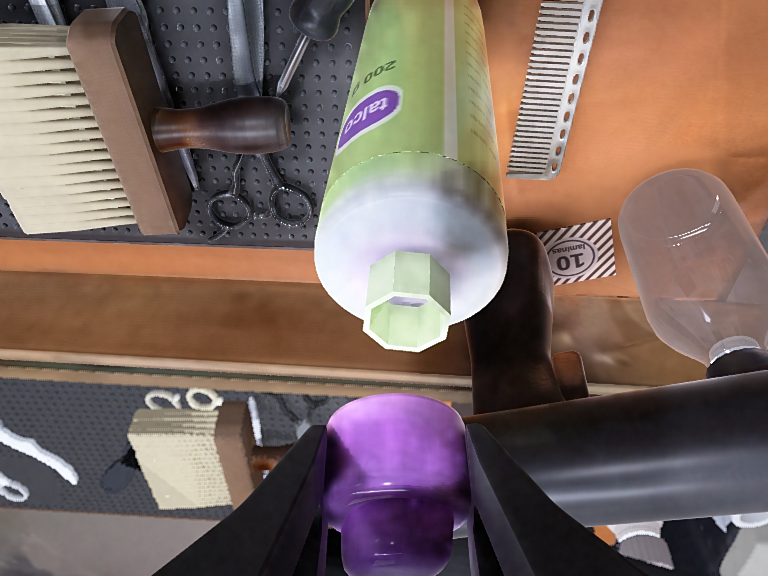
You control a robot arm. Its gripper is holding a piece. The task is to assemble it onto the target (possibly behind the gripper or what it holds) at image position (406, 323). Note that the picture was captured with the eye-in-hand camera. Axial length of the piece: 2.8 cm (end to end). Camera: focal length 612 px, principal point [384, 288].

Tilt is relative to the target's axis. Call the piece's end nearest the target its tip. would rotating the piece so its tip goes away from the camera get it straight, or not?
yes
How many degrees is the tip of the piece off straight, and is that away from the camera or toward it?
4°, toward the camera
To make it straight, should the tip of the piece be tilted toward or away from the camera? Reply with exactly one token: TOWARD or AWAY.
AWAY
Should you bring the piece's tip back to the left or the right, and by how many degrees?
The right, 5°
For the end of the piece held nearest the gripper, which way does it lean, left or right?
right
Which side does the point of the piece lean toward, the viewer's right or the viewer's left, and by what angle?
The viewer's left, 5°
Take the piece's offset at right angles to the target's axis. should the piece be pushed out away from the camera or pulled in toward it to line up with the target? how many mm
pushed out away from the camera, 7 mm
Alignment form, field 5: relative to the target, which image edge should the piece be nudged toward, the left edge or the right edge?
Right edge
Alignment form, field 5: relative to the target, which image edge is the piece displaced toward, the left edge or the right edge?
Left edge
